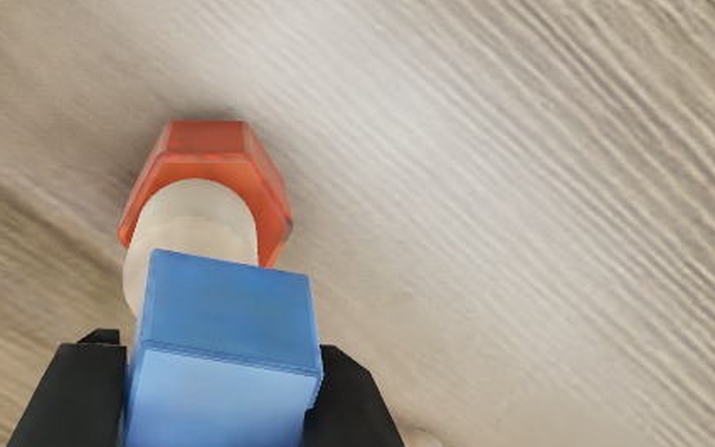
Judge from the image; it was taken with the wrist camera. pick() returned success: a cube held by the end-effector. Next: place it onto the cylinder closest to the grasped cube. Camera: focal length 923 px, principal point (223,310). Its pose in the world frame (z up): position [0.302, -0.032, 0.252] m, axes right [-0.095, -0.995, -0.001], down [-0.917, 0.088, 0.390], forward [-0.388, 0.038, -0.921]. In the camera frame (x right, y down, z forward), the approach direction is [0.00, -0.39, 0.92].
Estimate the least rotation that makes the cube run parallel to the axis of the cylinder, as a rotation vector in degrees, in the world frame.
[1, 12, 0]
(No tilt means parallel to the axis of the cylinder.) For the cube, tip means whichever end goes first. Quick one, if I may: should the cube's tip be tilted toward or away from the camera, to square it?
Away
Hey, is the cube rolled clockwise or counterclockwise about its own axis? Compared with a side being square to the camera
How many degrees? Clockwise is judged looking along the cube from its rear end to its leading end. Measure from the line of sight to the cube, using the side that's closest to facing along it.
clockwise, 11°
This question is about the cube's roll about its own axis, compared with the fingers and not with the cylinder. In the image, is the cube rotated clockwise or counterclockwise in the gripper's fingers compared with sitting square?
clockwise
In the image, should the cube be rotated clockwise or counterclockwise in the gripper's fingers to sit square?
counterclockwise
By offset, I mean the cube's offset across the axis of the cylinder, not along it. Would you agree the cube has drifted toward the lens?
Yes
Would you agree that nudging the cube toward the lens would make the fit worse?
Yes
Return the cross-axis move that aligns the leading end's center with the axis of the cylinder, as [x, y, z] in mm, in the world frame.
[0.0, 5.7, 0.0]
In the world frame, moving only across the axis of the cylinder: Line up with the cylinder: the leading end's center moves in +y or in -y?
+y
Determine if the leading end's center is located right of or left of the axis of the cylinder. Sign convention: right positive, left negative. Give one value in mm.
5.6
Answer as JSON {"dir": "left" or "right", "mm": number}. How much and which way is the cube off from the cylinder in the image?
{"dir": "right", "mm": 5.6}
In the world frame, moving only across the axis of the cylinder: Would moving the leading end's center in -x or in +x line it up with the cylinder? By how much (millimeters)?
0.0 mm
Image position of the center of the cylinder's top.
(190,282)
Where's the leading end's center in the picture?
(216,320)
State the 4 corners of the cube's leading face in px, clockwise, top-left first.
(151,244), (311,273), (275,388), (128,364)
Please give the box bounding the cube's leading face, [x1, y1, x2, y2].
[128, 244, 311, 388]
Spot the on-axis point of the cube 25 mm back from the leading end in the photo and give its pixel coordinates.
(216,408)
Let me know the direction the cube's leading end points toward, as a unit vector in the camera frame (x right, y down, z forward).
[0.00, -0.58, 0.81]
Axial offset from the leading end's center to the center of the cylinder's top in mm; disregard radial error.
21.2 mm
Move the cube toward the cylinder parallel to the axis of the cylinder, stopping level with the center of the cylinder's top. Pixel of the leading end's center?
(217,280)
